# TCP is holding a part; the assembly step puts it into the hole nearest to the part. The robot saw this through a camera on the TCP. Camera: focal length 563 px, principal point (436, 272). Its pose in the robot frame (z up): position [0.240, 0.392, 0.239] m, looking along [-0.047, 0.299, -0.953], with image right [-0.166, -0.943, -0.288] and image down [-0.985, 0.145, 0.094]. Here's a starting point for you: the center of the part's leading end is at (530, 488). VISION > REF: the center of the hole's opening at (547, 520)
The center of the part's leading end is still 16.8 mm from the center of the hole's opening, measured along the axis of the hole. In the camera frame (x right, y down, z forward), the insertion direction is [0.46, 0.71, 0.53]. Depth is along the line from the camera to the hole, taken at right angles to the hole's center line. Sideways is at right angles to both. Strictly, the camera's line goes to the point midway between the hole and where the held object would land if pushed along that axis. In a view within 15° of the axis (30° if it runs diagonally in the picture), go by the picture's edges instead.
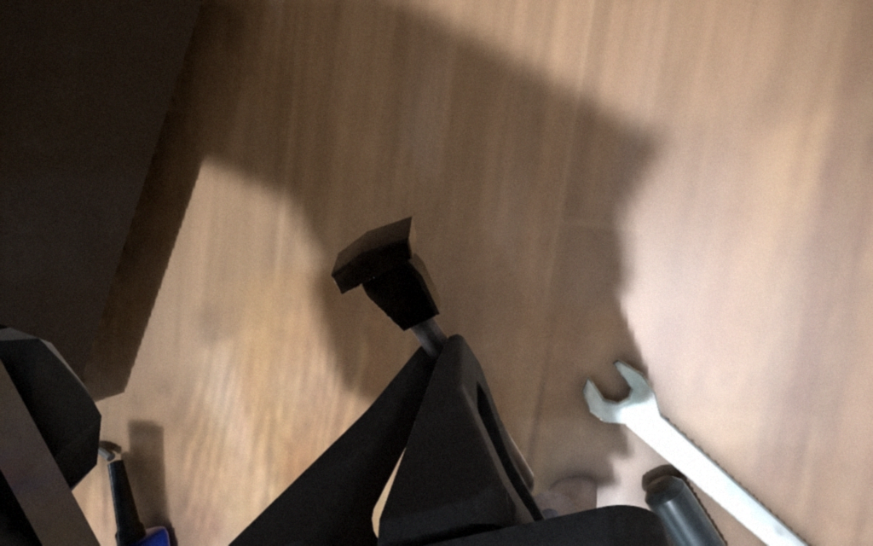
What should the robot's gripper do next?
Shift the part 1.7 mm to the left and 2.2 mm nearer to the camera. Then guide it straight in.

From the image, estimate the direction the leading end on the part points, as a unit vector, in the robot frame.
[-0.82, -0.17, -0.54]

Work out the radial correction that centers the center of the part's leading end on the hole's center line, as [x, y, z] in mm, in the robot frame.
[-1.6, 0.2, 2.3]

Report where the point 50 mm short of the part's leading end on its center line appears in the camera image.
(466, 393)

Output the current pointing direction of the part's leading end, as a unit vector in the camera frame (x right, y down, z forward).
[0.45, 0.74, 0.50]

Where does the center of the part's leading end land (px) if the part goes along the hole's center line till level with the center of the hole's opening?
(548, 513)

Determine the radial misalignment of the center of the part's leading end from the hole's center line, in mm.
2.8 mm
